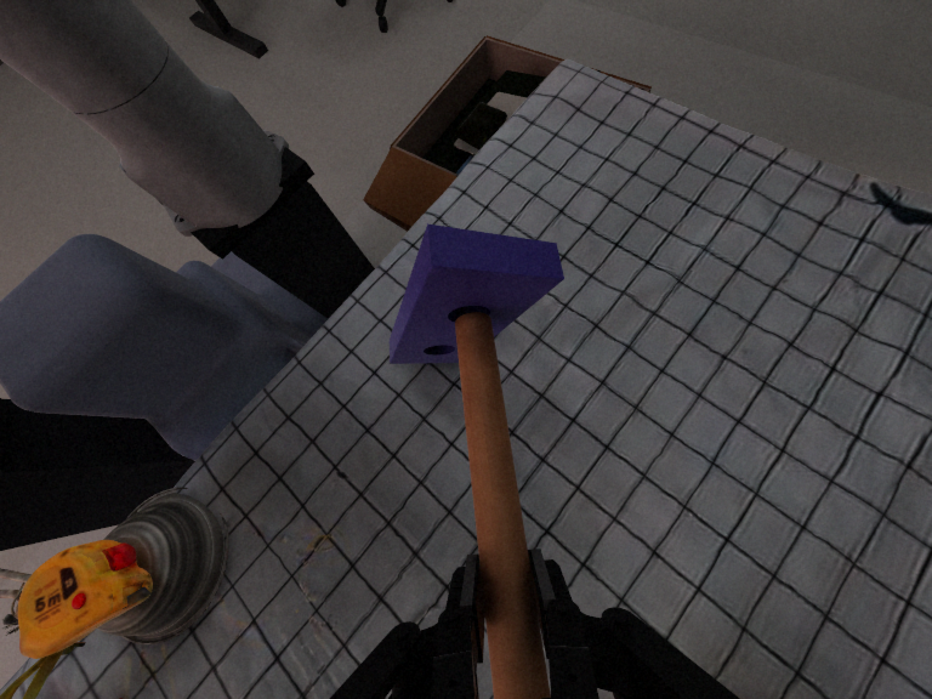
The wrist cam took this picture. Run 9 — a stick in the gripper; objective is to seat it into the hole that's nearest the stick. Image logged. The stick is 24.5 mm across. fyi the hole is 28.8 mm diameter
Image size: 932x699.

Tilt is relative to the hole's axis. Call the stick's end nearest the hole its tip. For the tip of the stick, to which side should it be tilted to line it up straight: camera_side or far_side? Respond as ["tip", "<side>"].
["tip", "camera_side"]
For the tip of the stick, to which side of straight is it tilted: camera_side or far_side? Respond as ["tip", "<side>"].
["tip", "far_side"]
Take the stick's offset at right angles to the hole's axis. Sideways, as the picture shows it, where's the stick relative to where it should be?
Too far right
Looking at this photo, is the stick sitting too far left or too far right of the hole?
It's sitting too far right.
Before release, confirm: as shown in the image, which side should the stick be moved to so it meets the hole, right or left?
Left
